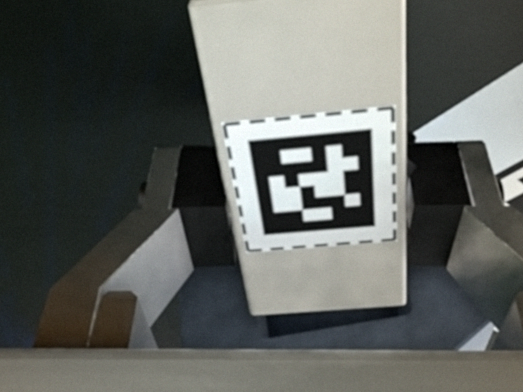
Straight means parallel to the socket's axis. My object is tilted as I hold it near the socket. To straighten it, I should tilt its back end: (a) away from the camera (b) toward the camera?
b
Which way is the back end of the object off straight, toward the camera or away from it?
Away from the camera, by 20.3°.
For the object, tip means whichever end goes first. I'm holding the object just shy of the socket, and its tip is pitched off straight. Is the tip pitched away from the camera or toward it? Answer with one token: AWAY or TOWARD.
TOWARD
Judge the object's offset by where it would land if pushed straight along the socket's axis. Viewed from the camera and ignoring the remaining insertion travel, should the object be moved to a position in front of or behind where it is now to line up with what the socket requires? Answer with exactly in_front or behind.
behind
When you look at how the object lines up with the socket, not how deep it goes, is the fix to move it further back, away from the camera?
Yes
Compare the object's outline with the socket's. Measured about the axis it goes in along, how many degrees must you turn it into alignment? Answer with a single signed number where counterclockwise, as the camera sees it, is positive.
+6.2 degrees
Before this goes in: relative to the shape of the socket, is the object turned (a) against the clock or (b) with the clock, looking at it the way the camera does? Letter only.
b
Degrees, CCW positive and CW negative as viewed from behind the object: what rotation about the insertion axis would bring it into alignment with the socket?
6.2°
